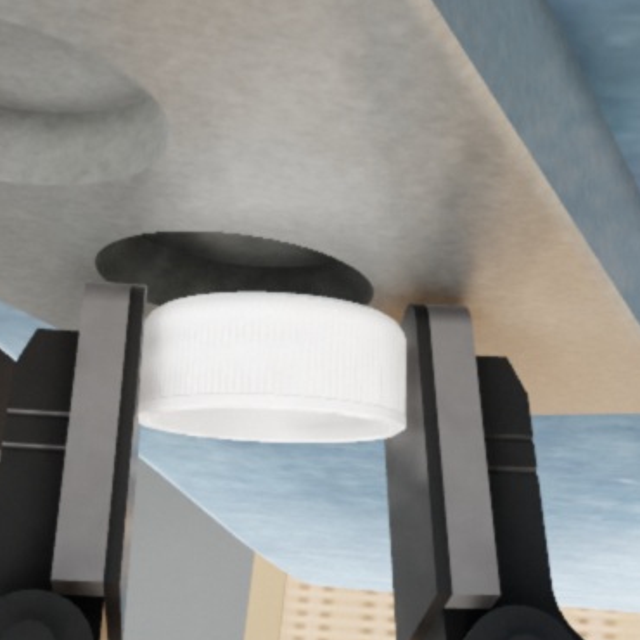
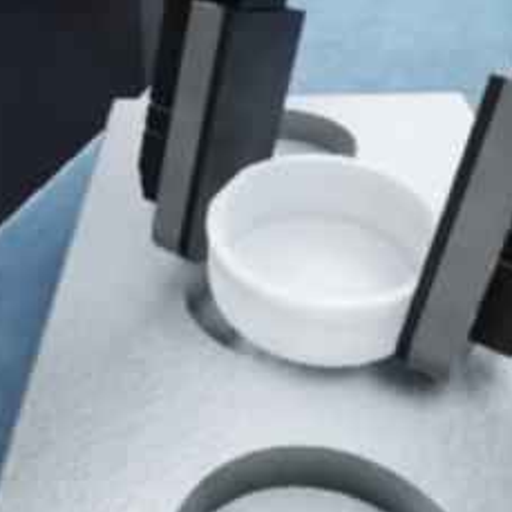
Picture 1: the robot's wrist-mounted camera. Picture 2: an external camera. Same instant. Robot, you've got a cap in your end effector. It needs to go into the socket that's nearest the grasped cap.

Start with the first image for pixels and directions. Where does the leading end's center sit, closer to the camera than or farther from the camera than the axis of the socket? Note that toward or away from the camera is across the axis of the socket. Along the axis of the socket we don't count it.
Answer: Farther

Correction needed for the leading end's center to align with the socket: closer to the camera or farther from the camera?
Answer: Closer

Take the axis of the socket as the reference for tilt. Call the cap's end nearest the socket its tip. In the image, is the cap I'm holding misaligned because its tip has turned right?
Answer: No

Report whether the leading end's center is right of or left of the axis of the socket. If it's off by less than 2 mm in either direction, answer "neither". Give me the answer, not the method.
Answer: Right

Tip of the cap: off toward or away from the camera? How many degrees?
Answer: Toward, 4°

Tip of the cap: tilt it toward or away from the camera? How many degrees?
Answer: Away, 4°

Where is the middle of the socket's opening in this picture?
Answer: [235, 282]

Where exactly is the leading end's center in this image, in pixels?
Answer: [275, 318]

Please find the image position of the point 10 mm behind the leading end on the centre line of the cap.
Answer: [271, 400]

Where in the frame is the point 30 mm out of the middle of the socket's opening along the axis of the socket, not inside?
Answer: [206, 532]

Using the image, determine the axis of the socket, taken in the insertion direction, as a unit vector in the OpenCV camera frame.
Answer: [0.09, -0.97, 0.24]

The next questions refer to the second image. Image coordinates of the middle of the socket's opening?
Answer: [289, 287]

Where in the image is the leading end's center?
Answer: [317, 289]

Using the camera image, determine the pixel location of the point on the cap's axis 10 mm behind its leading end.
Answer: [322, 238]

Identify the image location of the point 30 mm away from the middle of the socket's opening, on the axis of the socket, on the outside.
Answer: [297, 114]

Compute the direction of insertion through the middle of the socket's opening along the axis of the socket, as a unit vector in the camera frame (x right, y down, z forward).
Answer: [0.08, 0.86, 0.51]

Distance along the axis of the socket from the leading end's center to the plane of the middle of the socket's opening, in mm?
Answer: 3.3 mm

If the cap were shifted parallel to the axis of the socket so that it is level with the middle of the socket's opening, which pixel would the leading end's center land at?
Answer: [315, 306]

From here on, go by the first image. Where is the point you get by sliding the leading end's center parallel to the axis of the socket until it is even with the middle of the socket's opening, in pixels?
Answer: [278, 292]
